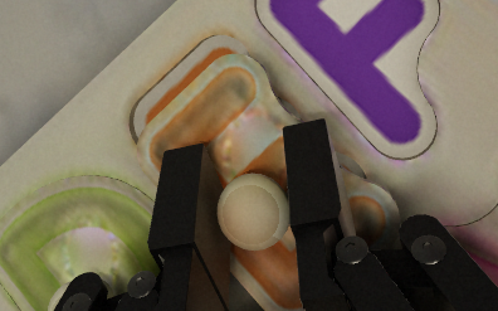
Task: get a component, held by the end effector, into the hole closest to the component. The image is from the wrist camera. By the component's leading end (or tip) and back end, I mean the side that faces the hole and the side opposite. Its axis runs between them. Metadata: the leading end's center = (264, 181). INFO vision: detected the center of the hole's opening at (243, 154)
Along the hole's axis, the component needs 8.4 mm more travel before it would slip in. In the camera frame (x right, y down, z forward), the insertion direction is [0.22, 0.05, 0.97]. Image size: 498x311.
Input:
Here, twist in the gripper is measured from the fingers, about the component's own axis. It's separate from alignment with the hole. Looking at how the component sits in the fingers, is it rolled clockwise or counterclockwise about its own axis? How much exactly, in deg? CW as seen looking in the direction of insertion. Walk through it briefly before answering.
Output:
Across its leading end, its midline runs from (182, 93) to (354, 278)
Square in the fingers, that would run from (238, 61) to (292, 308)
So it's rolled about 32° counterclockwise
So: 32° counterclockwise

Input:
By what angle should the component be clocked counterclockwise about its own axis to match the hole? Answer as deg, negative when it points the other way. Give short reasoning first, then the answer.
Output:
Across its leading end, its midline runs from (182, 93) to (354, 278)
Matched to the hole, that would run from (183, 91) to (352, 279)
So it's rolled about 1° counterclockwise
So: -1

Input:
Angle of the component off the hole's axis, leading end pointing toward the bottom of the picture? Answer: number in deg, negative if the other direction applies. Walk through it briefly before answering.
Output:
Leading end at (264, 181)
10 mm back along its center line: (255, 189)
If it were straight, that would be at (255, 193)
The difference has a component of 3.5 px toward the top of the picture
At about 5.87 px/mm, that's 3.5 / 5.87 = 0.6 mm
Its back end leans asin(0.6 / 10) = 3° that way, so its leading end points toward the bottom of the picture
So: 3

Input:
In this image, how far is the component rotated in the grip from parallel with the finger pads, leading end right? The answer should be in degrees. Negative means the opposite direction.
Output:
0

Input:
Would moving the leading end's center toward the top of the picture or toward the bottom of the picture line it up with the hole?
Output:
up

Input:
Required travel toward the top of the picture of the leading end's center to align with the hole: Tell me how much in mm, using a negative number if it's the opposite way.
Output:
3.5
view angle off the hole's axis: 14°
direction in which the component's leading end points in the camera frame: [0.22, 0.11, 0.97]
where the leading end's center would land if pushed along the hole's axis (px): (271, 173)
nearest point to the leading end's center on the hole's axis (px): (235, 161)
